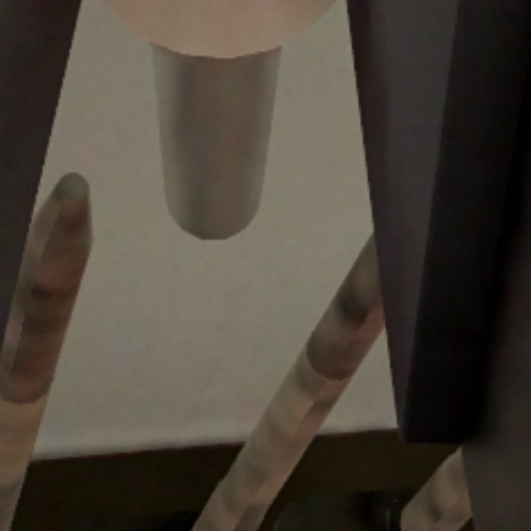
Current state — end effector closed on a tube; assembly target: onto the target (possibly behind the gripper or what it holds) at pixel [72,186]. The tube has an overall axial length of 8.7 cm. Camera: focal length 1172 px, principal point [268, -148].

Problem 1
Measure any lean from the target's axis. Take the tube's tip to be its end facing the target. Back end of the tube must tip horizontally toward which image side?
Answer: Right
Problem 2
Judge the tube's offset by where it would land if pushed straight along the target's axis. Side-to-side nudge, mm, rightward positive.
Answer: -16.9 mm
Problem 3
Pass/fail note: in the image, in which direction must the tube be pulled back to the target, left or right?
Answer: Left
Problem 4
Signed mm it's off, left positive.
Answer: -16.9 mm
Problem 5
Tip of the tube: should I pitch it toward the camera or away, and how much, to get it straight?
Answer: Toward, 18°
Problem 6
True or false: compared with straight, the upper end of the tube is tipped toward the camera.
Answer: True
